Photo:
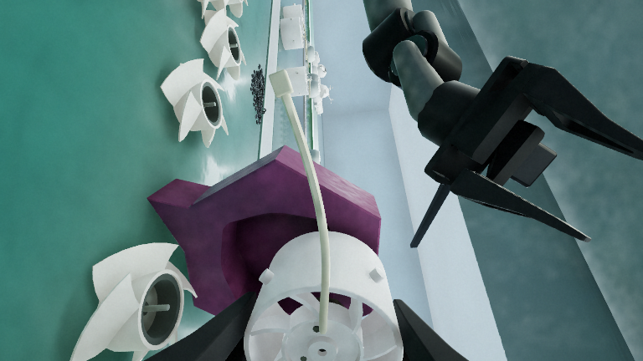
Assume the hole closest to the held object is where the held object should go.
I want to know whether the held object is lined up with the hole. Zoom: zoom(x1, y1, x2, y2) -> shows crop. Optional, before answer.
zoom(200, 51, 510, 361)
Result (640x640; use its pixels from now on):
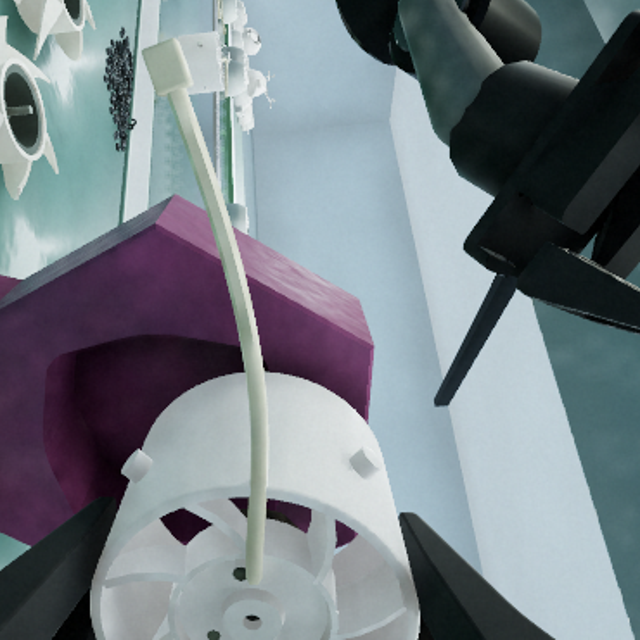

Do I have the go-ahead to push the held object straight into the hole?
No. Shift the held object 21 mm to the left and 1 mm toward the viewer. Then slide it straight in.
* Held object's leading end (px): (261, 481)
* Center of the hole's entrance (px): (165, 445)
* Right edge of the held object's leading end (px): (382, 501)
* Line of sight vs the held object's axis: 38°
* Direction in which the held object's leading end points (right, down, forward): [0.06, -0.31, 0.95]
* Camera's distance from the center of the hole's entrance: 13.4 cm
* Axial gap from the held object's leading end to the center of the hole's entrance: 5 mm
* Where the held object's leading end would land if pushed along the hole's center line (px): (261, 464)
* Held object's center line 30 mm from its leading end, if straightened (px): (256, 610)
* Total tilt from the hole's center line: 2°
